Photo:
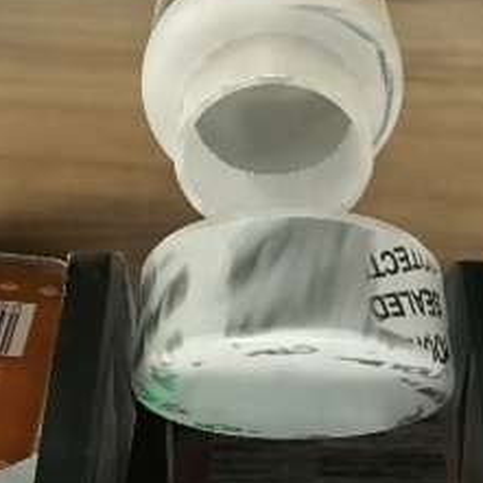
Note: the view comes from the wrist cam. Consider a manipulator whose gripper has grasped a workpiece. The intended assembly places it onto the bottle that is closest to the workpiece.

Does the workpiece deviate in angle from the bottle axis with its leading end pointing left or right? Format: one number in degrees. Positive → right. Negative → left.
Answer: 1.5

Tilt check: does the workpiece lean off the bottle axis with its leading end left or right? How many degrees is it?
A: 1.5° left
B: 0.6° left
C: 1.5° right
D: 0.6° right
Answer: C

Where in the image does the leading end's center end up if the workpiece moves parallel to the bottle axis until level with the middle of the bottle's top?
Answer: (286, 158)

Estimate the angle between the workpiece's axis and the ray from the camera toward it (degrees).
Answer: 66.2

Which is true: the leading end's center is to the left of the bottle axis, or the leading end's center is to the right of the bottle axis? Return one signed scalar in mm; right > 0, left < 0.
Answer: 1.9

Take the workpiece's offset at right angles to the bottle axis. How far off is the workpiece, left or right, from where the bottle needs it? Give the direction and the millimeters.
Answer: 1.9 mm right

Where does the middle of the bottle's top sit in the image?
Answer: (274, 161)

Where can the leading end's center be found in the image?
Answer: (290, 271)

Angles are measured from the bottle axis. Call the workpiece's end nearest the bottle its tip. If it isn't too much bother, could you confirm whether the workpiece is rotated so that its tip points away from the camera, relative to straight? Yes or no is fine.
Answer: No

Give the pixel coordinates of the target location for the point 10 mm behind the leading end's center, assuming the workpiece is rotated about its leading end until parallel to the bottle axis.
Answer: (292, 327)

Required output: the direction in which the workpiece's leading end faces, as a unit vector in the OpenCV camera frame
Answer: [0.01, -0.79, 0.61]
